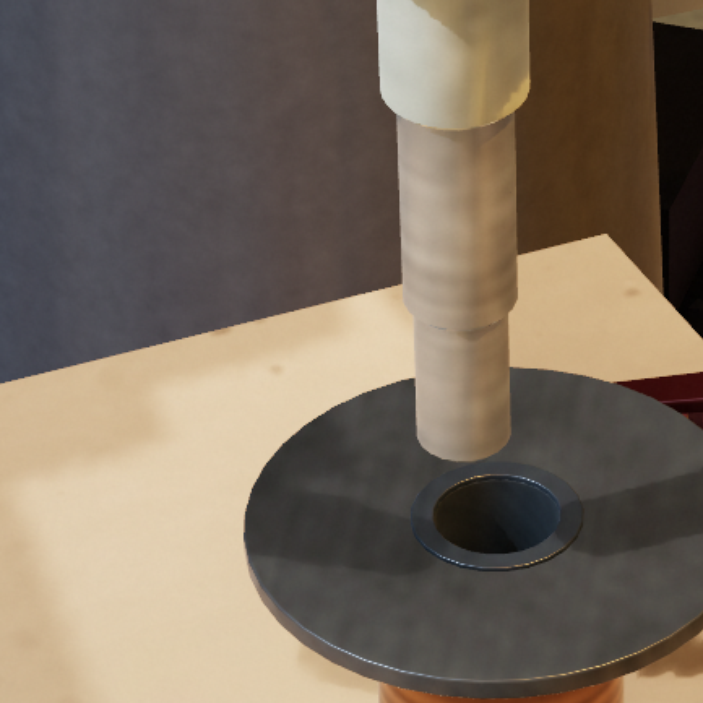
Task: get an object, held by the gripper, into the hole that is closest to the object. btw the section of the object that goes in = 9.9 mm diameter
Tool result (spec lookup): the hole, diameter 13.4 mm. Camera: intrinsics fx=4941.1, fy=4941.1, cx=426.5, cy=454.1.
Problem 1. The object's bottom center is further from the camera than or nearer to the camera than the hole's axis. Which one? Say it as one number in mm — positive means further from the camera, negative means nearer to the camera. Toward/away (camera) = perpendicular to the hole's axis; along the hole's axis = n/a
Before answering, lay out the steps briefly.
Bottom at (464, 439), hole at (497, 513)
Gap along the axis ≈ 16.1 mm
Pushed straight in, it lands at (467, 558)
Its miss has a component of 43.6 px nearer to the camera
Scale that way ≈ 5.75 px/mm
Offset = 43.6 / 5.75 = 7.6 mm
Answer: -7.6
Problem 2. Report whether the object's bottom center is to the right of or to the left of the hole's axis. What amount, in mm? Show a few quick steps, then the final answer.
Bottom at (464, 439), hole at (497, 513)
Gap along the axis ≈ 16.1 mm
Pushed straight in, it lands at (467, 558)
Its miss has a component of 31.0 px to the left
Scale that way ≈ 9.24 px/mm
Offset = 31.0 / 9.24 = 3.4 mm
Answer: Left, 3.4 mm
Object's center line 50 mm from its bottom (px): (454, 44)
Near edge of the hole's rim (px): (498, 553)
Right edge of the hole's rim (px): (560, 512)
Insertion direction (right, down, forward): [0.03, 0.79, 0.61]
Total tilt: 1°
